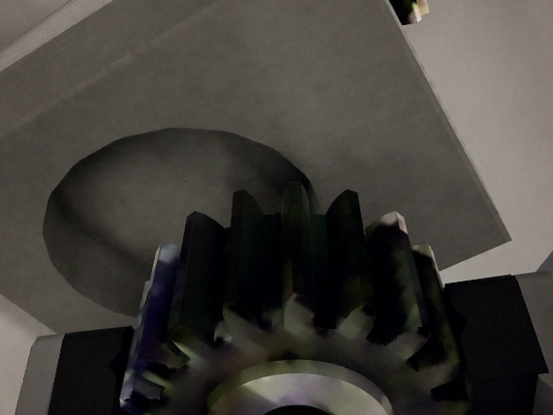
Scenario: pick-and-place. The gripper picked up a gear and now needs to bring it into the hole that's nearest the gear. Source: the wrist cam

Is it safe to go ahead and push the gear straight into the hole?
No. Tilt the gear's rear end 6° right and 8° away from the camera, pivoting on its leading end. Shift the gear 18.1 mm left and 1.1 mm away from the camera. Then push it straight in.
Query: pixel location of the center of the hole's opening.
(185, 237)
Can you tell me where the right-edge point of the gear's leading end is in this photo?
(442, 300)
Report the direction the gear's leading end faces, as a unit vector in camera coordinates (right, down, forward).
[0.02, -0.56, 0.83]
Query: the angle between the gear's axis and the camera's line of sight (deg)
44
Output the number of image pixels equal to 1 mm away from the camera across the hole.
3.7
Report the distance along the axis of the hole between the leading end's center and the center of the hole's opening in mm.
19.0 mm
